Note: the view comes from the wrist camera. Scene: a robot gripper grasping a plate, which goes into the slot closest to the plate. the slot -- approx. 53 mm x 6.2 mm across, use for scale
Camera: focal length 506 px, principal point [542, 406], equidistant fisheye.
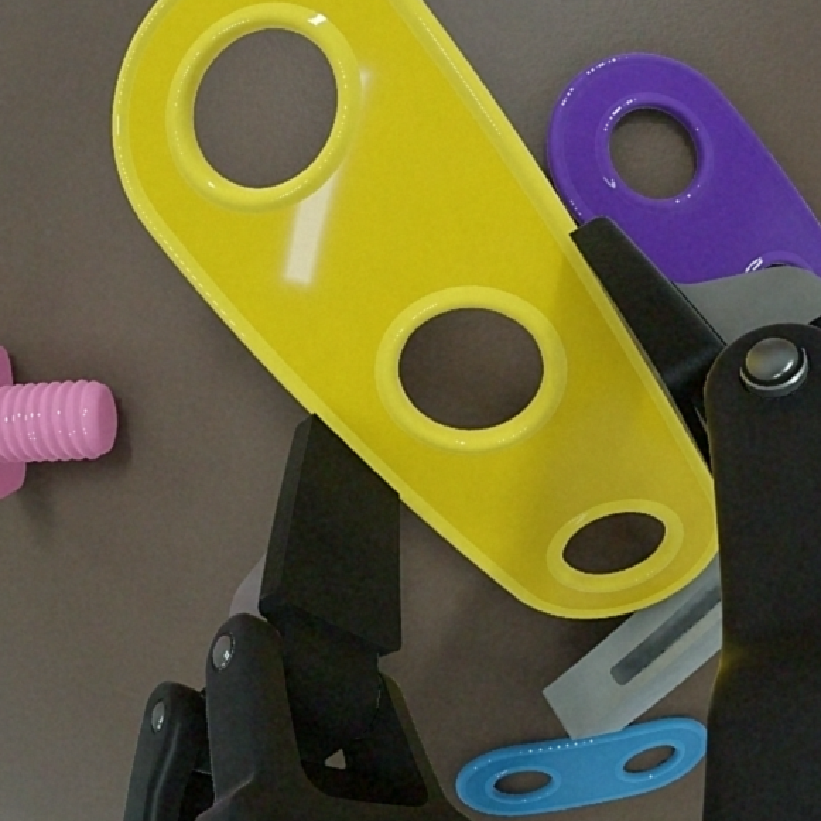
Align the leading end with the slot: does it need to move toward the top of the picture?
no

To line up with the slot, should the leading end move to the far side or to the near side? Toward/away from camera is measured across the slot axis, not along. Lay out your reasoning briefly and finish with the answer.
Leading end at [658, 596], slot at [689, 614]
Gap along the axis ≈ 3.0 mm
Pushed straight in, it lands at [662, 597]
Its miss has a component of 31.0 px to the far side
Scale that way ≈ 3.59 px/mm
Offset = 31.0 / 3.59 = 8.6 mm
Final answer: near side

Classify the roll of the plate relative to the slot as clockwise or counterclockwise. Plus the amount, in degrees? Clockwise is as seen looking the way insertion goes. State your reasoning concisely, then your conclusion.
Across its leading end, its midline runs from [628, 610] to [688, 581]
Matched to the slot, that would run from [631, 616] to [684, 574]
So it's rolled about 16° clockwise
Final answer: clockwise, 16°

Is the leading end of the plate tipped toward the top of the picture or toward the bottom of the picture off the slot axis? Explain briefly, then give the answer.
Leading end at [658, 596]
50 mm back along its center line: [560, 481]
If it were straight, that would be at [554, 557]
The difference has a component of 76.0 px toward the top of the picture
At about 5.49 px/mm, that's 76.0 / 5.49 = 13.8 mm
Its tail end leans asin(13.8 / 50) = 16° that way, so its leading end points toward the bottom of the picture
Final answer: down

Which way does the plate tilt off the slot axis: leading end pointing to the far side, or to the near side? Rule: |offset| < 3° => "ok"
near side

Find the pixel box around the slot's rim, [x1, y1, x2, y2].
[607, 532, 773, 688]

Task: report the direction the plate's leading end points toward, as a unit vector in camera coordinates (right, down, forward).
[0.52, 0.68, 0.51]
